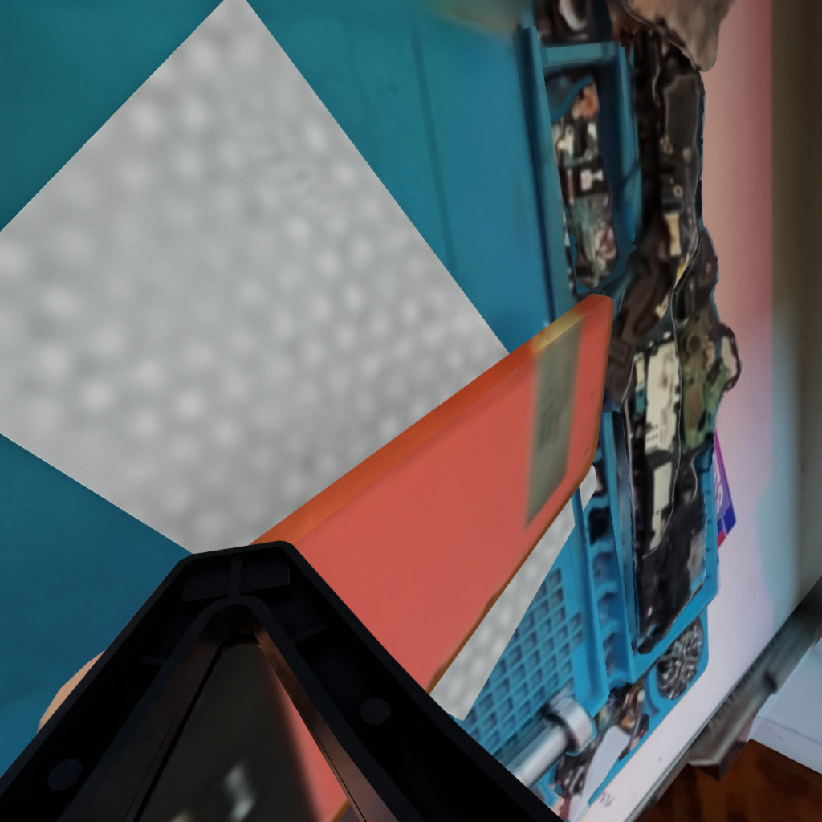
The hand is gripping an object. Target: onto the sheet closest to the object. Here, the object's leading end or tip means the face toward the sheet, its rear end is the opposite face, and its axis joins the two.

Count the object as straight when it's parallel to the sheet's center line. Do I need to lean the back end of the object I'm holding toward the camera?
Yes.
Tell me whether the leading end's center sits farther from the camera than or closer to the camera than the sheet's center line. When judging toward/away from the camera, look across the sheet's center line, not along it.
closer
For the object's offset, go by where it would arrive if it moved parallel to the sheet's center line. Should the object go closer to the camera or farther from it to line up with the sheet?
Farther
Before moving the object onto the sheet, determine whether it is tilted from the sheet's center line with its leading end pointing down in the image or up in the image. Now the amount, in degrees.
up, 2 deg
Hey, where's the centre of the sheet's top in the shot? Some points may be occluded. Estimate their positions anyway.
[382, 440]
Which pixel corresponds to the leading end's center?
[449, 521]
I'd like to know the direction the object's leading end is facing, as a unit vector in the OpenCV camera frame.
[-0.82, -0.28, 0.49]
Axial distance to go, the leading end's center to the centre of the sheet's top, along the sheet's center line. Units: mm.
31 mm
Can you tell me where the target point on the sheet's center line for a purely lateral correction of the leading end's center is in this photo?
[470, 467]
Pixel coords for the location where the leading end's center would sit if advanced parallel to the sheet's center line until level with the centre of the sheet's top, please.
[363, 486]
